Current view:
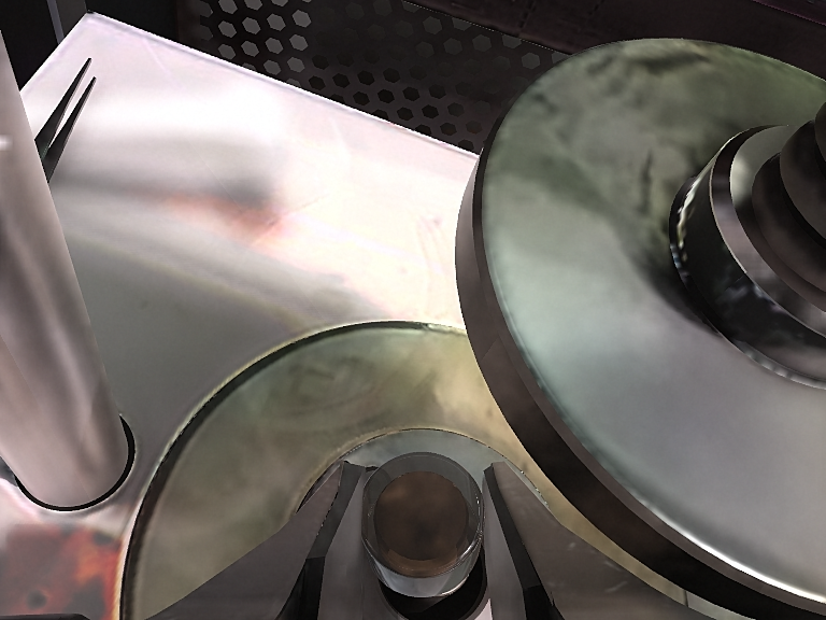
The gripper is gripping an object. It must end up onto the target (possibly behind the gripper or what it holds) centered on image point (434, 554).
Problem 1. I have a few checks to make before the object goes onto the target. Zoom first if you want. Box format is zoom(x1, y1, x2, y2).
zoom(300, 410, 510, 620)
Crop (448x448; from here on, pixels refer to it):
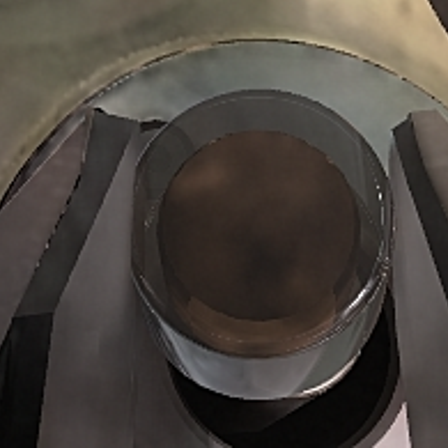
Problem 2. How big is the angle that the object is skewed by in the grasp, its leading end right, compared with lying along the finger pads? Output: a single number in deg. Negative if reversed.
0
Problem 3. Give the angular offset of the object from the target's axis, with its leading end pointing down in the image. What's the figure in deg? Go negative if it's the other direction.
3
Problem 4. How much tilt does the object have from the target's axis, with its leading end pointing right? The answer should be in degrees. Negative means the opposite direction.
14
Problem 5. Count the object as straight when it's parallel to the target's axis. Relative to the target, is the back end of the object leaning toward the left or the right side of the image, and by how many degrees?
Toward the left side, 14 degrees
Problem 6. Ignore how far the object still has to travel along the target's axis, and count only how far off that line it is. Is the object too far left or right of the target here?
left
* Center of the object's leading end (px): (259, 268)
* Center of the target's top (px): (287, 307)
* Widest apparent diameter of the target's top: 179 px
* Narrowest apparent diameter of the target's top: 163 px
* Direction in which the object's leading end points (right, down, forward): [0.02, 0.55, 0.84]
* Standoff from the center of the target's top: 16.5 mm
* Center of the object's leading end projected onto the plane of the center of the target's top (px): (224, 304)
